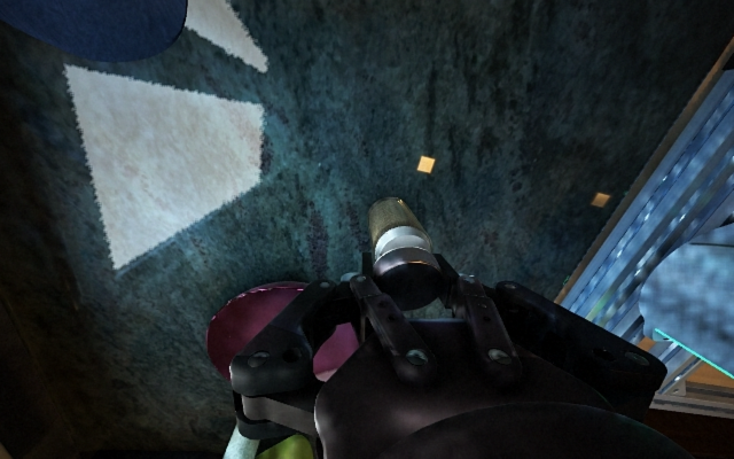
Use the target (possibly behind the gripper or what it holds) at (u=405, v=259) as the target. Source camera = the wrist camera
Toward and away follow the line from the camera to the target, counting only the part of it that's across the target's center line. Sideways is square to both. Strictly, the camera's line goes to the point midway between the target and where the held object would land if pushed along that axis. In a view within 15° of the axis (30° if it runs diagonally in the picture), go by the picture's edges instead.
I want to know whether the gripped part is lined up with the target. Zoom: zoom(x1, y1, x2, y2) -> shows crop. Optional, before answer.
zoom(340, 210, 460, 330)
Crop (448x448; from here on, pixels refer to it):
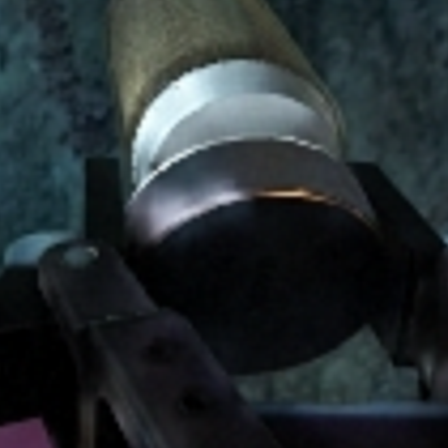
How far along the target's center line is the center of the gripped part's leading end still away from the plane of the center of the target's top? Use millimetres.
8.5 mm
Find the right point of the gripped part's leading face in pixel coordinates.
(364, 195)
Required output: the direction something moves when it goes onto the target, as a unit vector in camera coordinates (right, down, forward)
[-0.05, -0.40, 0.91]
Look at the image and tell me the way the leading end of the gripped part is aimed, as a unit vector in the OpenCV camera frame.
[-0.06, -0.55, 0.83]
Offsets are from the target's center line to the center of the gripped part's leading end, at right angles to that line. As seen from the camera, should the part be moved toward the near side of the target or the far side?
near
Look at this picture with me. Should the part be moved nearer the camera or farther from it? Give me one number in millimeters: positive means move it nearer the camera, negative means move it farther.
+3.7 mm
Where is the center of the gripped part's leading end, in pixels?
(241, 233)
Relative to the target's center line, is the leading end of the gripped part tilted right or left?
Right
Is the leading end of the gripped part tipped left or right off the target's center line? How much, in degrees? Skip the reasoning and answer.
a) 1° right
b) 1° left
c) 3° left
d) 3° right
d
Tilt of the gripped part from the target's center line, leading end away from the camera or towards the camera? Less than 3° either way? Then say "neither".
Towards
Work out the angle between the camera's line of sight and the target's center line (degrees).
33°
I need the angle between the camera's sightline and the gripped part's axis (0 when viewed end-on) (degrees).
45°
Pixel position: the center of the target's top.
(246, 184)
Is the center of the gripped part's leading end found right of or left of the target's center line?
Left
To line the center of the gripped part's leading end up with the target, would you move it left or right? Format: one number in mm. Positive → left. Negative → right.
-4.0
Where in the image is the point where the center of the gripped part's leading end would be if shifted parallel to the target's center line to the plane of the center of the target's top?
(232, 207)
